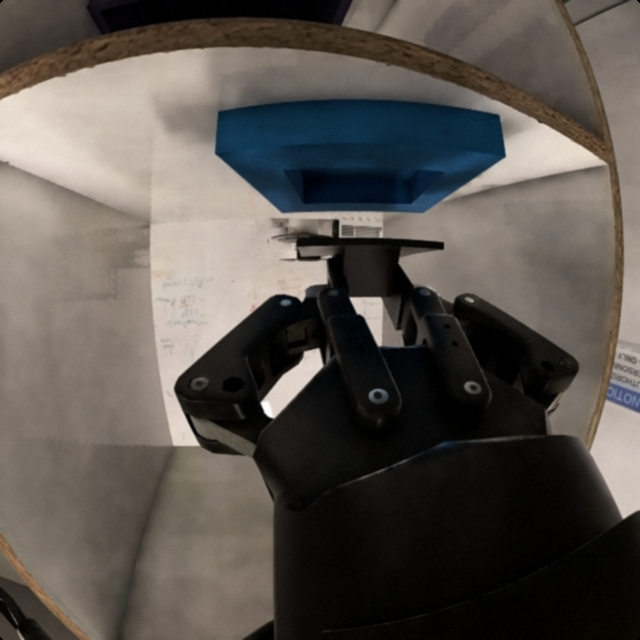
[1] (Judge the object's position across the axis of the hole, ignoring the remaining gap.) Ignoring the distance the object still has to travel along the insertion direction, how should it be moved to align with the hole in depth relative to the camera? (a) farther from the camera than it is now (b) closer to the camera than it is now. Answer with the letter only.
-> b
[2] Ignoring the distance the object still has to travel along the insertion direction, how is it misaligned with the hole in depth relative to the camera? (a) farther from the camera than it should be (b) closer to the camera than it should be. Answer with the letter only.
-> a
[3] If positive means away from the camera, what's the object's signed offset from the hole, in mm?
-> +9.3 mm
